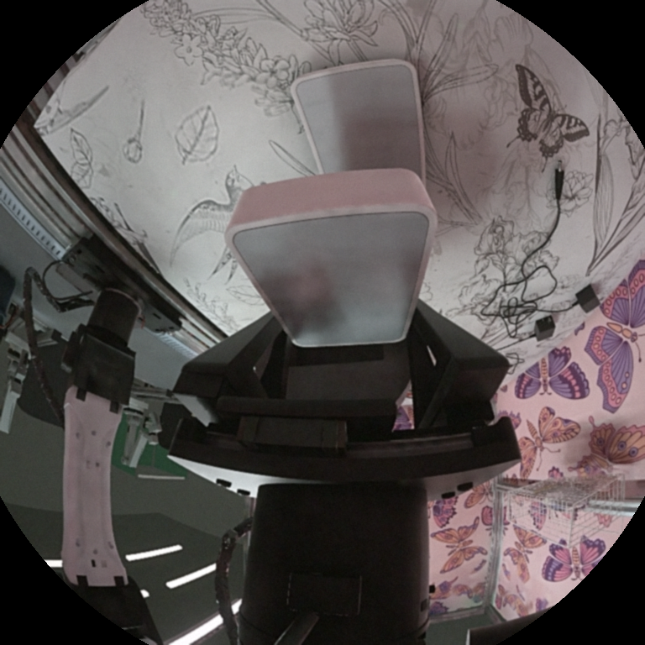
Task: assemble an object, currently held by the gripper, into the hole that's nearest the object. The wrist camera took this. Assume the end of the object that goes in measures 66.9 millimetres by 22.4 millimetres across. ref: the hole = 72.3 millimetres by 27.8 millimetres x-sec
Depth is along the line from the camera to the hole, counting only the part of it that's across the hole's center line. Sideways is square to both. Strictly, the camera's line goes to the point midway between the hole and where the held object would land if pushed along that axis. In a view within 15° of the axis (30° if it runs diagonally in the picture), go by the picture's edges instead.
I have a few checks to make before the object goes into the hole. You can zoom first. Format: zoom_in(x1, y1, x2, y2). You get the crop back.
zoom_in(210, 150, 510, 450)
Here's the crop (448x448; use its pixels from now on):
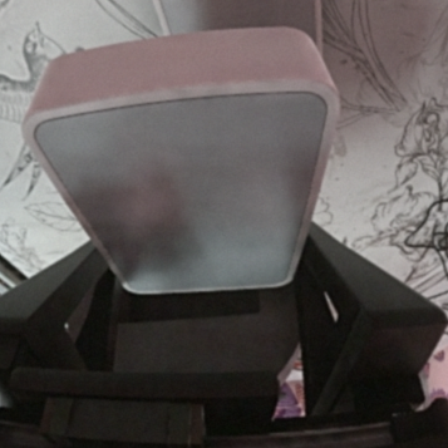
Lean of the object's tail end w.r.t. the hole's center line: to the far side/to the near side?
Near side
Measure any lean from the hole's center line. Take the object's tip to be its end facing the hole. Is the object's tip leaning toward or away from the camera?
It's leaning away from the camera.
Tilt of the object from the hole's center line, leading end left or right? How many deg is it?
4 deg left
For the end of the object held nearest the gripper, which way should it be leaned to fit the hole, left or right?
left
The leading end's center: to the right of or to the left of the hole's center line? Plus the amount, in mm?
16.1 mm right
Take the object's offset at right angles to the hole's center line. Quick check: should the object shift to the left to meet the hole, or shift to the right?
It should shift to the left.
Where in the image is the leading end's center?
(208, 266)
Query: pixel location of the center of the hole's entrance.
(179, 291)
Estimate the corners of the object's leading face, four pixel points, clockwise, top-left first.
(138, 248), (277, 239), (283, 286), (136, 294)
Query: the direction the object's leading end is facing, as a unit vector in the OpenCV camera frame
[0.17, 0.44, 0.88]
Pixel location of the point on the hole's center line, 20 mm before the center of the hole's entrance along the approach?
(167, 272)
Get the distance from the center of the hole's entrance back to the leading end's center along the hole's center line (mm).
17.6
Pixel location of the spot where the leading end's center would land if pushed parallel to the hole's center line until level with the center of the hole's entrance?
(215, 284)
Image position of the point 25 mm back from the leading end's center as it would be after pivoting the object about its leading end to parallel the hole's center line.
(196, 235)
